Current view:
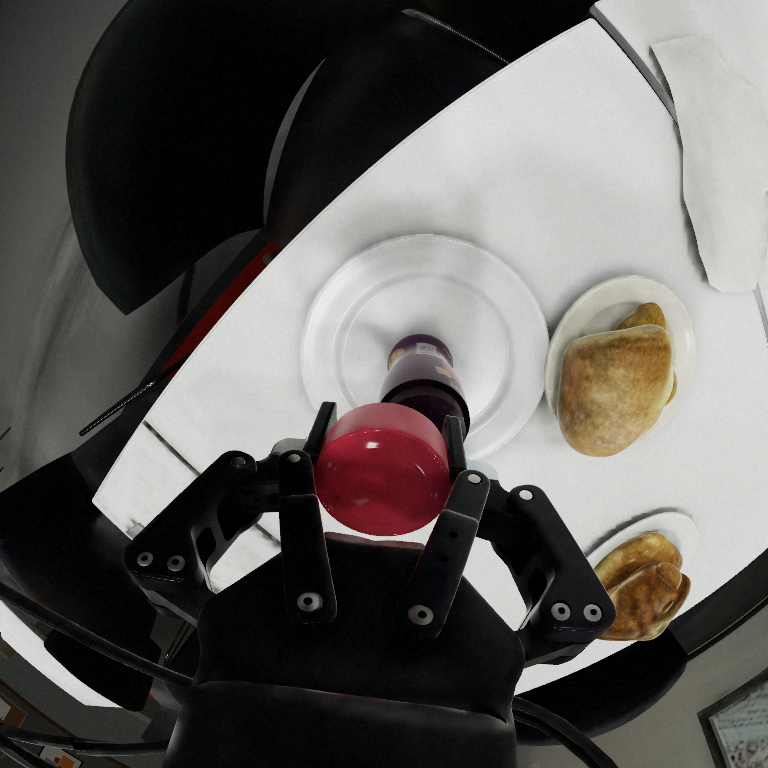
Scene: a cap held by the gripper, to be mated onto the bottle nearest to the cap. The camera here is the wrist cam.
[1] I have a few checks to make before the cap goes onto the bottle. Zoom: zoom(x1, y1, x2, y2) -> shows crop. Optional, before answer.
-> zoom(250, 320, 550, 620)
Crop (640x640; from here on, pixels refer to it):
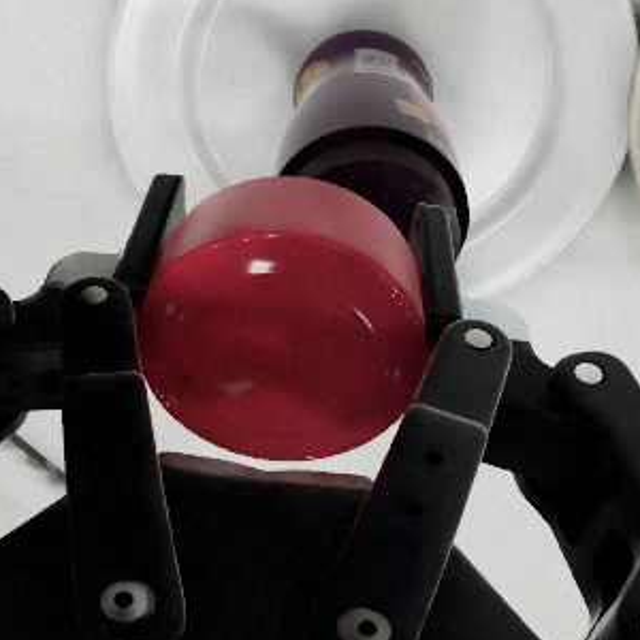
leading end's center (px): [288, 292]
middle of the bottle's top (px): [369, 244]
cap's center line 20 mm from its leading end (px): [279, 356]
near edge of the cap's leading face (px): [290, 174]
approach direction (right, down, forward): [0.07, -0.37, 0.93]
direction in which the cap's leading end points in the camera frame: [0.07, -0.37, 0.92]
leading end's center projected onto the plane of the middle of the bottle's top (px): [298, 217]
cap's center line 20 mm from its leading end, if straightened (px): [279, 355]
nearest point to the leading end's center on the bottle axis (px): [371, 323]
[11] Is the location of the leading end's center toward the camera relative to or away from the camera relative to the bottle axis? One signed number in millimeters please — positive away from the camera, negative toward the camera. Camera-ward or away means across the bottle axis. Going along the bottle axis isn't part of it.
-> -6.2
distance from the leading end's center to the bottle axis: 17.5 mm
